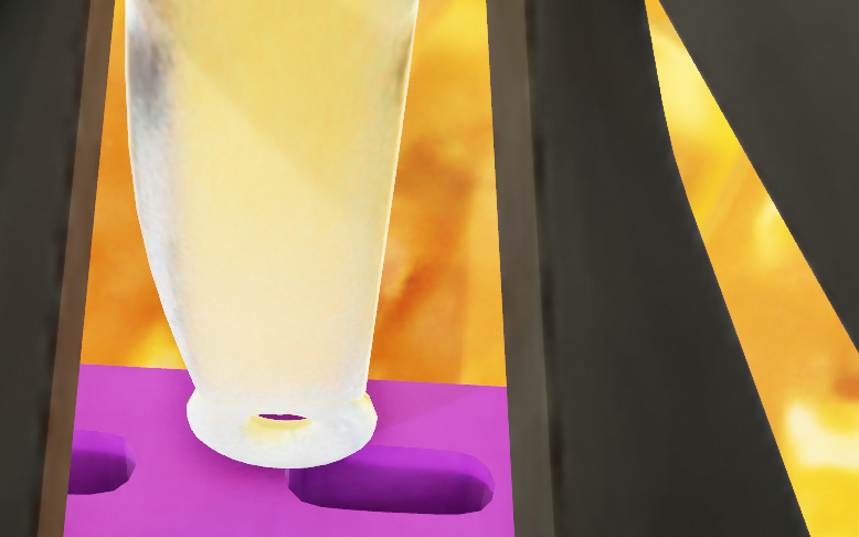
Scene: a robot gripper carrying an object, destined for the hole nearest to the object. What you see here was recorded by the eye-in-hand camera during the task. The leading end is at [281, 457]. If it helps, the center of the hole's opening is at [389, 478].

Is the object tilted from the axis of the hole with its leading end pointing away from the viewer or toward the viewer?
away
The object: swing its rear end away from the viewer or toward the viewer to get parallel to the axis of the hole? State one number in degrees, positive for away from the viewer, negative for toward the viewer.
12
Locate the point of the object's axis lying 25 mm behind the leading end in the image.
[282, 353]
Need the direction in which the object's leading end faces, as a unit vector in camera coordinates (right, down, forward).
[-0.02, 0.63, 0.77]
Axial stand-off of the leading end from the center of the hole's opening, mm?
3 mm
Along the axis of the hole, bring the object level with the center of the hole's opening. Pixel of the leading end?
[280, 473]
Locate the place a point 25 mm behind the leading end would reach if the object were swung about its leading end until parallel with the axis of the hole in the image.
[286, 316]
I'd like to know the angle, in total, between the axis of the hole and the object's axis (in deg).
12
